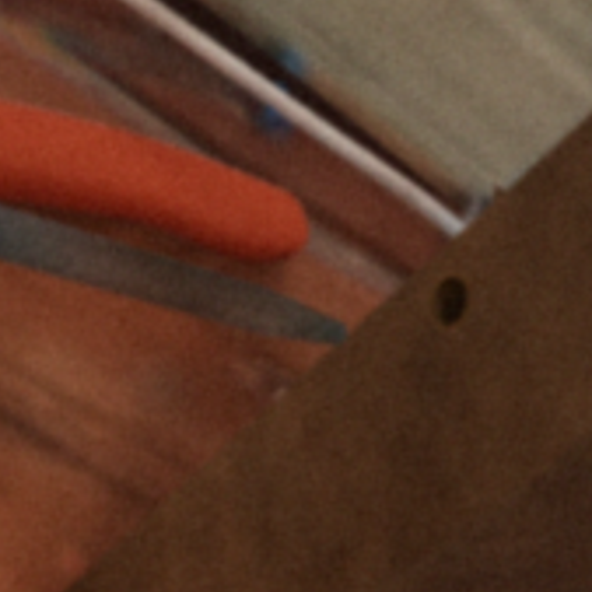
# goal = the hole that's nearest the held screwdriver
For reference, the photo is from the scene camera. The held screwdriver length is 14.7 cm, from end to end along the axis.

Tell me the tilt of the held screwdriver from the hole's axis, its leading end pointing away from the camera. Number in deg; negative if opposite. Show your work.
If it were straight, the held screwdriver would be seen about 46° from end-on
It's seen about 45° from end-on
Its back end leans 46 - 45 = 1° toward the camera, so its leading end points away from the camera
So: 1

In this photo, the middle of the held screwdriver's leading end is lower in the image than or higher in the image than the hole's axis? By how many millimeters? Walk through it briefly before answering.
Leading end at (338, 333), hole at (449, 301)
Gap along the axis ≈ 14.8 mm
Pushed straight in, it lands at (437, 359)
Its miss has a component of 59.7 px down in the image
Scale that way ≈ 9.69 px/mm
Offset = 59.7 / 9.69 = 6.2 mm
So: Lower, 6.2 mm

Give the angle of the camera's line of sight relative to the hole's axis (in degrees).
43 degrees

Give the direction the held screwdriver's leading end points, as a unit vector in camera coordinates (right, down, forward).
[0.69, 0.12, 0.71]

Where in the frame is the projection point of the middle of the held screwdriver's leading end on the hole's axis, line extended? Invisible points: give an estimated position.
(350, 271)

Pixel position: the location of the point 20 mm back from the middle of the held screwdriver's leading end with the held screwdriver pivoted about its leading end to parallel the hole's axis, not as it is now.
(184, 293)
